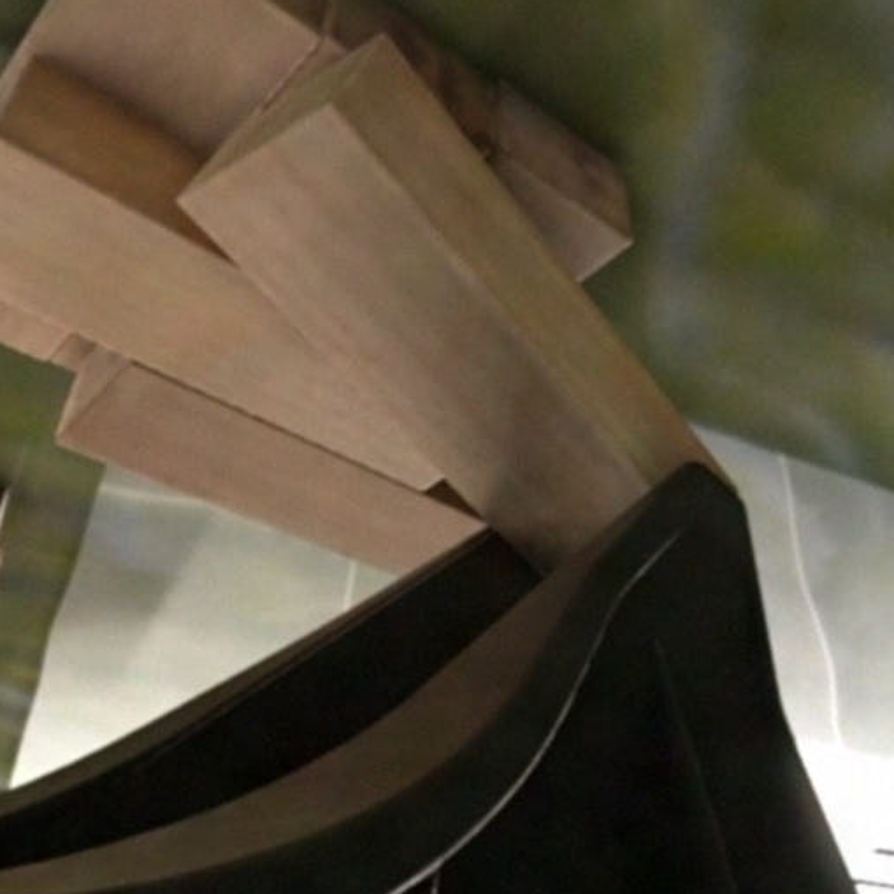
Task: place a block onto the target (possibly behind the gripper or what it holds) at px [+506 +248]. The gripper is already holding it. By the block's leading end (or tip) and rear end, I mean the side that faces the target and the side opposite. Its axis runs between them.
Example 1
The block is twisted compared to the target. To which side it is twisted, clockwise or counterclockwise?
Clockwise
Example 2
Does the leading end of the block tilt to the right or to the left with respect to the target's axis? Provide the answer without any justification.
right
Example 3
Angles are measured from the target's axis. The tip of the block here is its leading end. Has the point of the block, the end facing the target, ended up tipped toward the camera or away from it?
Away from it
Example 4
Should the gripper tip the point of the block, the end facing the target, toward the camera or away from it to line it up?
Toward the camera
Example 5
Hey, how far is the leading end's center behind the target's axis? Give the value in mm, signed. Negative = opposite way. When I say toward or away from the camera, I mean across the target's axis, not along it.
-2.3
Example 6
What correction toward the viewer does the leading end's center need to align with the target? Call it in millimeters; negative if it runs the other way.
-2.3
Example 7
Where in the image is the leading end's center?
[508, 323]
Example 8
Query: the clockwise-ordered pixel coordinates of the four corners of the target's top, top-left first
[377, 254], [500, 143], [637, 243], [512, 335]
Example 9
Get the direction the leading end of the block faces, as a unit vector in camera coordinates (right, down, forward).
[0.25, -0.67, 0.70]
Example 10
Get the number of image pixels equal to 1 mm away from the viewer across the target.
5.4
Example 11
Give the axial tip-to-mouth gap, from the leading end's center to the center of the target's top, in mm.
15.7 mm
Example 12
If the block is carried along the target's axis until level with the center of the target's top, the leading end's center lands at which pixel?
[508, 236]
